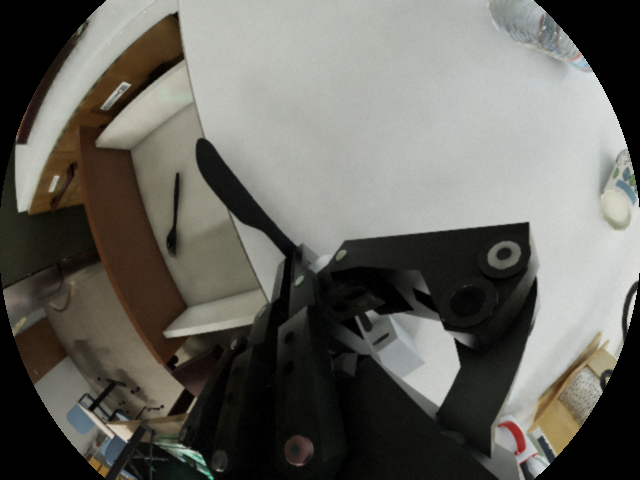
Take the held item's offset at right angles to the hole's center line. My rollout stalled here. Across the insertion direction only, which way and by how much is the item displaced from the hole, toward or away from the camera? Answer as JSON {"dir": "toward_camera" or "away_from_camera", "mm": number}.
{"dir": "toward_camera", "mm": 2.2}
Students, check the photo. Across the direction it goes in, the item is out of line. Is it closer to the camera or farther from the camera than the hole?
Closer
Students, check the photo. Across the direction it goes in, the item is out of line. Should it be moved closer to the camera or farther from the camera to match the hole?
Farther
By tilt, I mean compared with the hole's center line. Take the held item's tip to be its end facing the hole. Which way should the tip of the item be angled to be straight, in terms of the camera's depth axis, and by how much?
Toward the camera, 4°
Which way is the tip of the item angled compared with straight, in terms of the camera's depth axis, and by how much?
Away from the camera, 4°
